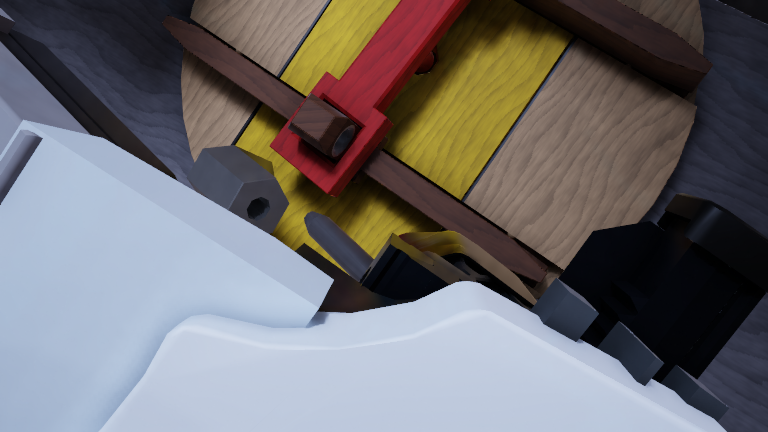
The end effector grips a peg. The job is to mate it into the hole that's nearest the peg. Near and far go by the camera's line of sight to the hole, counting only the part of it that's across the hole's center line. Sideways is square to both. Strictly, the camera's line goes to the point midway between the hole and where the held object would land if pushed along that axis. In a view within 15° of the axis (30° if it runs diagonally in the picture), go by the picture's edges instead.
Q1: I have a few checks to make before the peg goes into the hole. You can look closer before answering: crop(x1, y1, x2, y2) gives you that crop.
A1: crop(200, 130, 360, 290)
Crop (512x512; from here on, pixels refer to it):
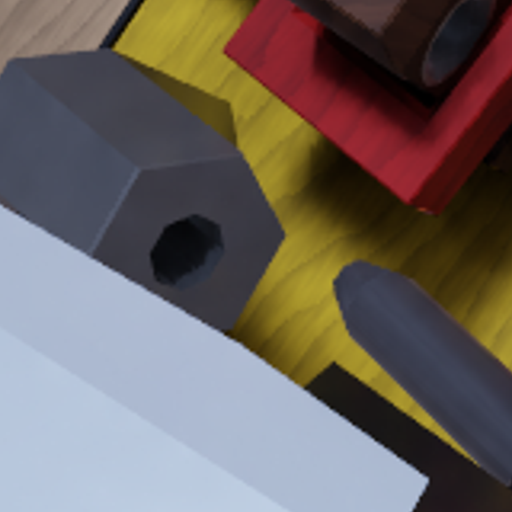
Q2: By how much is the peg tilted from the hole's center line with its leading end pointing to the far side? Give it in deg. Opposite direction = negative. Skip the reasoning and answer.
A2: -7
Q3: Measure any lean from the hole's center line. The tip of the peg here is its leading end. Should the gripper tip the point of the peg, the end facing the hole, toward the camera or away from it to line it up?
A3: Away from it
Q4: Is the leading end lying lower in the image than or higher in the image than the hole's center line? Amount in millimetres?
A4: Higher, 8.0 mm
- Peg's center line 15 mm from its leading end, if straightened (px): [441, 350]
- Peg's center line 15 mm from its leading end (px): [444, 368]
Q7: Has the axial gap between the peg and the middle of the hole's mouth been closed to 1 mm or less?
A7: No
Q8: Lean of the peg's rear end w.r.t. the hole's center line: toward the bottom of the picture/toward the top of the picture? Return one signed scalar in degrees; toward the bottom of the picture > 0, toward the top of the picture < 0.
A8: 4
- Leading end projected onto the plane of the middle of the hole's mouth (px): [220, 173]
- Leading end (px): [350, 278]
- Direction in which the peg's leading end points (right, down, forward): [-0.60, -0.52, 0.61]
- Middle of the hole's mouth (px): [187, 252]
